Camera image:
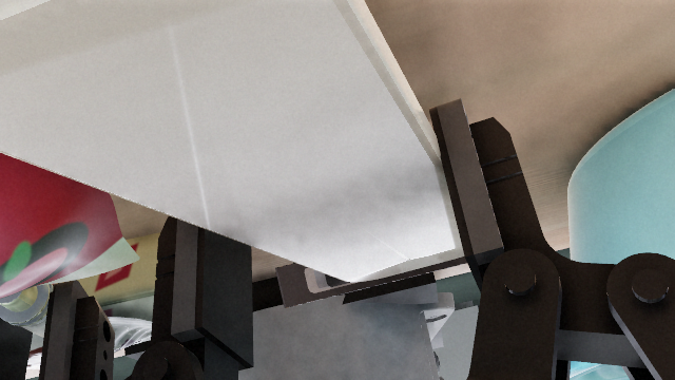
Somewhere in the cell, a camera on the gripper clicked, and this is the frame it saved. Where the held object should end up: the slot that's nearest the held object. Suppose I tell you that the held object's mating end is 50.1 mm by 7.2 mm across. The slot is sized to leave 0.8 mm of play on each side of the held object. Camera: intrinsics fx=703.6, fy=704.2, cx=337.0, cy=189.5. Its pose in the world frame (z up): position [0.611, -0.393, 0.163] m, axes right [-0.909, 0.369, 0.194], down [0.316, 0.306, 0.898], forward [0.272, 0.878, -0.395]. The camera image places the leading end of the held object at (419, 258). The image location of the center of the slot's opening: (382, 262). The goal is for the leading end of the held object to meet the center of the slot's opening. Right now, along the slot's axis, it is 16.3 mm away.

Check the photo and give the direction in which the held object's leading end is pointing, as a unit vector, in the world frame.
[0.06, 0.99, -0.11]
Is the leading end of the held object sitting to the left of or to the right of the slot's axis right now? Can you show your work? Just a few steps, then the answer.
Leading end at (419, 258), slot at (382, 262)
Gap along the axis ≈ 16.3 mm
Pushed straight in, it lands at (419, 258)
Its miss has a component of 37.8 px to the right
Scale that way ≈ 2.7 px/mm
Offset = 37.8 / 2.7 = 14.0 mm
Answer: right
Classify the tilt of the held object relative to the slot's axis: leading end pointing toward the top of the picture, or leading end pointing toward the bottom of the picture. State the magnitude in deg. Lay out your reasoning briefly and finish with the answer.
Leading end at (419, 258)
50 mm back along its center line: (386, 234)
If it were straight, that would be at (415, 257)
The difference has a component of 23.3 px toward the top of the picture
At about 3.6 px/mm, that's 23.3 / 3.6 = 6.5 mm
Its tail end leans asin(6.5 / 50) = 7° that way, so its leading end points toward the bottom of the picture
Answer: down, 7°
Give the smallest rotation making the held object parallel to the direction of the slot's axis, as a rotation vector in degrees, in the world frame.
[-10, 0, -7]
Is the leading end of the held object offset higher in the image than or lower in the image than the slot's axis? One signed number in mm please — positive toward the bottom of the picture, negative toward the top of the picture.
-1.3
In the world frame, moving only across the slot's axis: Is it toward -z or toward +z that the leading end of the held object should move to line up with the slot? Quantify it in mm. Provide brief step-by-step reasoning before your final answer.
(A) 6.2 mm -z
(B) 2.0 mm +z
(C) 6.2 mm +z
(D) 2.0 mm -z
Move to the right ≈ -14.0 mm, along [-0.94, 0.24, 0.23]
Move toward the bottom of the picture ≈ 1.3 mm, along [0.29, 0.22, 0.93]
z: -14.0 × 0.23 + 1.3 × 0.93 = -2.0 mm
Answer: D
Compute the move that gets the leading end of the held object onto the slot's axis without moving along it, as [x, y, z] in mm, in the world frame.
[13.5, -3.1, -2.0]
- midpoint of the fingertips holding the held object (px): (332, 180)
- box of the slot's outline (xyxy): [312, 233, 453, 290]
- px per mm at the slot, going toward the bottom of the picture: 2.7
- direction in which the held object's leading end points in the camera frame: [0.29, 0.22, 0.93]
